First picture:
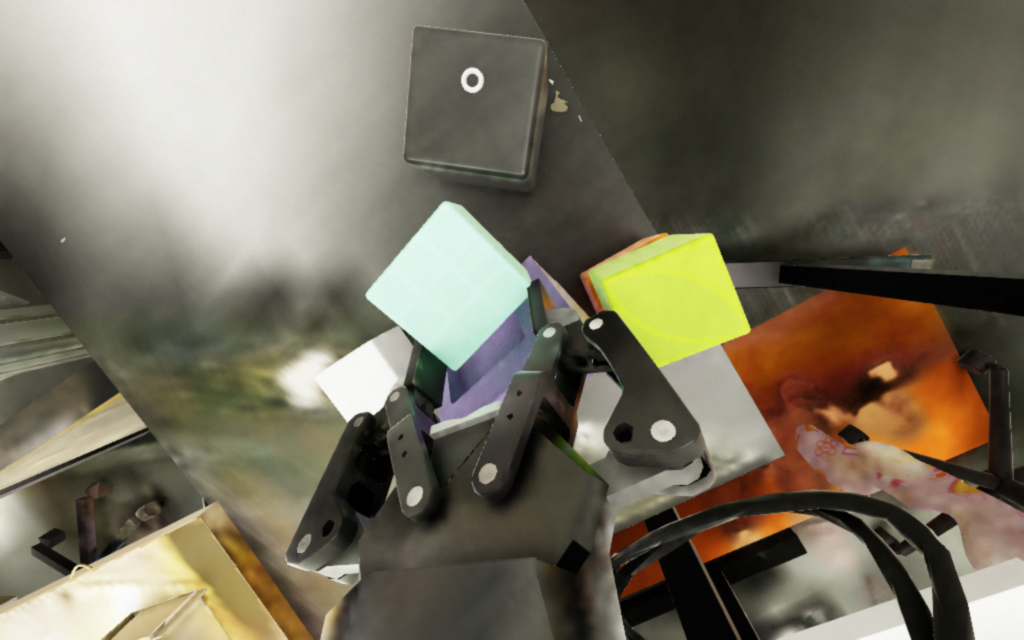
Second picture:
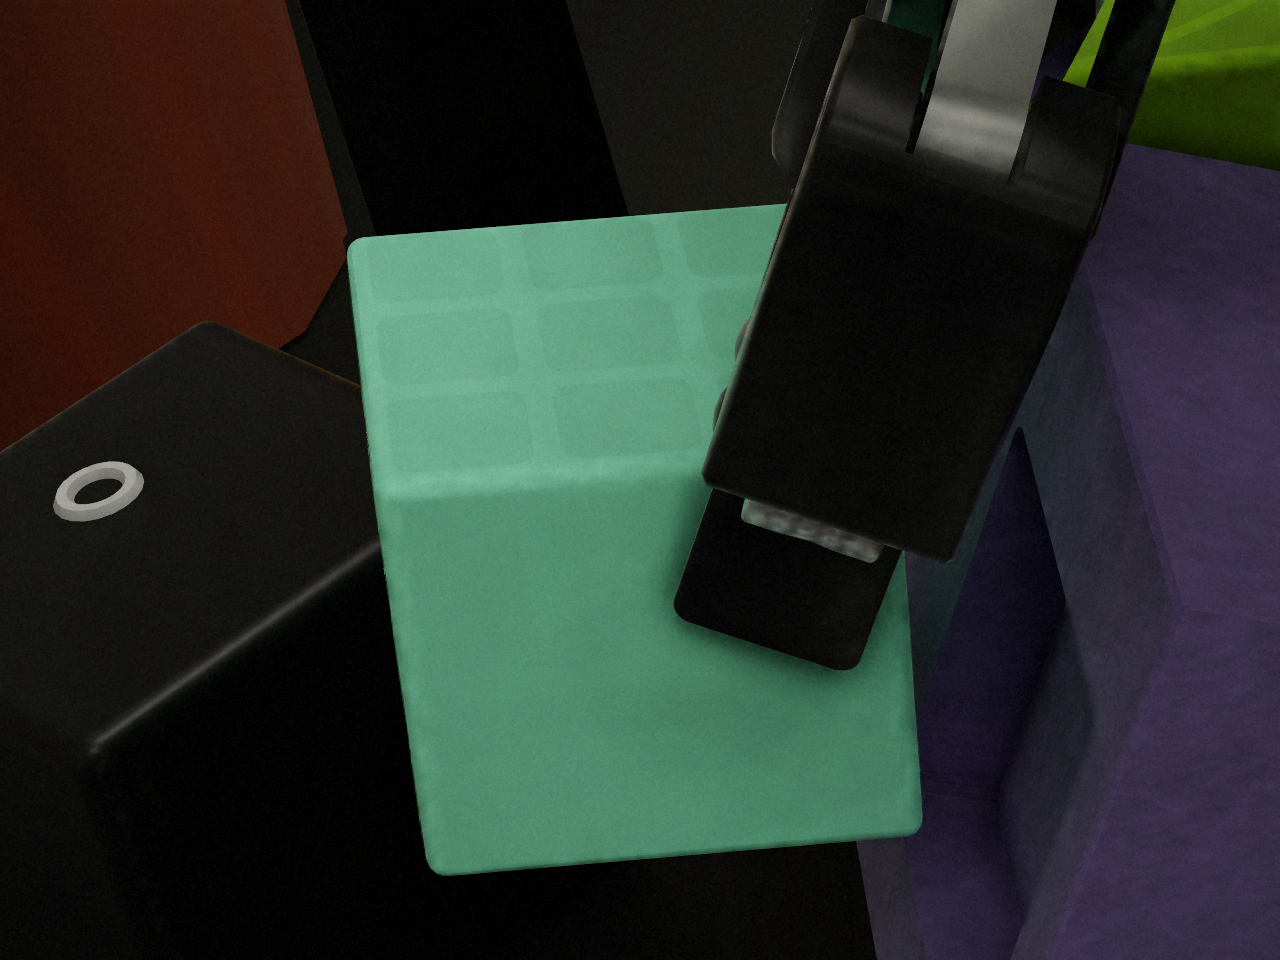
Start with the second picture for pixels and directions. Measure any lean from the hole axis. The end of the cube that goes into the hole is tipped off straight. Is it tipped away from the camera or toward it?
toward

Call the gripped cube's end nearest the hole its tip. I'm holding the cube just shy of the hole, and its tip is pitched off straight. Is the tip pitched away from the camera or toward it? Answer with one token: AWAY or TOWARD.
TOWARD

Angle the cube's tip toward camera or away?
away

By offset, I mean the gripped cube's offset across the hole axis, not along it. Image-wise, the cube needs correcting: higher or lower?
Lower

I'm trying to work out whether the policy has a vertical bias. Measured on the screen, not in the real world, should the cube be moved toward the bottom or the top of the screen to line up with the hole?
Bottom

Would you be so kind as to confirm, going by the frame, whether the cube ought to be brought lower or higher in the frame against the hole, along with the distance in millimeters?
Lower, 26.5 mm

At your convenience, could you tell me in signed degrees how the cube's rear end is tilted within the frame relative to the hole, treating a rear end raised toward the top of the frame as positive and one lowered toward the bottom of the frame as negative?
-17°

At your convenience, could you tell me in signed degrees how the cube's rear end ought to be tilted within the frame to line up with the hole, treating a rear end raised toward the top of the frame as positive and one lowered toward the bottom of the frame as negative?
+17°

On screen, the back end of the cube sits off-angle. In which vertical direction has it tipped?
Down

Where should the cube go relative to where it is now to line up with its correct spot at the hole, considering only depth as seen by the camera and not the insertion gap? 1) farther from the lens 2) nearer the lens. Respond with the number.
2
